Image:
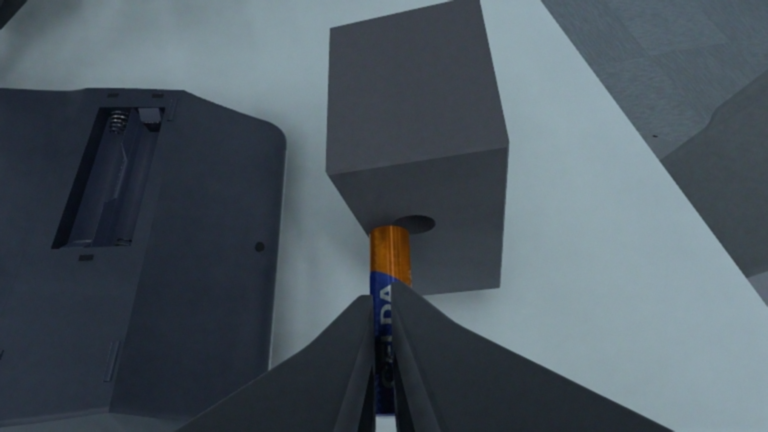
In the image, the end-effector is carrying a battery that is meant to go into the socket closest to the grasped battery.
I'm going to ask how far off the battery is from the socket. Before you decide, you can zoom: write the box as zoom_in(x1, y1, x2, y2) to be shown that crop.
zoom_in(320, 190, 460, 330)
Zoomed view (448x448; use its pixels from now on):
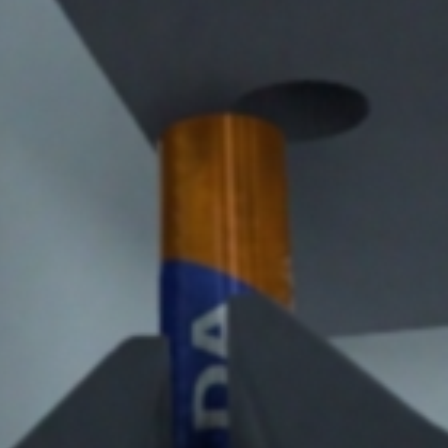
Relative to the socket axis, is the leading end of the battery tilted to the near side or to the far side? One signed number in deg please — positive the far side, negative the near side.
0
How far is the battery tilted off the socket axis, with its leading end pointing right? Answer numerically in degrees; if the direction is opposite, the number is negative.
1
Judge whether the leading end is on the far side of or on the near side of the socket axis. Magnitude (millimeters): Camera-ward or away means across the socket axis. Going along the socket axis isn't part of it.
1.6 mm to the far side
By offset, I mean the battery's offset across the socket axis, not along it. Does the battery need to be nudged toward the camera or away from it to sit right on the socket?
Toward it
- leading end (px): (220, 126)
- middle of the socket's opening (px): (298, 112)
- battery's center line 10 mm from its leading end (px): (224, 242)
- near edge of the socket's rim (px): (298, 80)
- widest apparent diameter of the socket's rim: 143 px
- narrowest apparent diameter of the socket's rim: 61 px
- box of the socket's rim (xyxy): [227, 80, 370, 142]
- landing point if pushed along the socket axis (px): (220, 125)
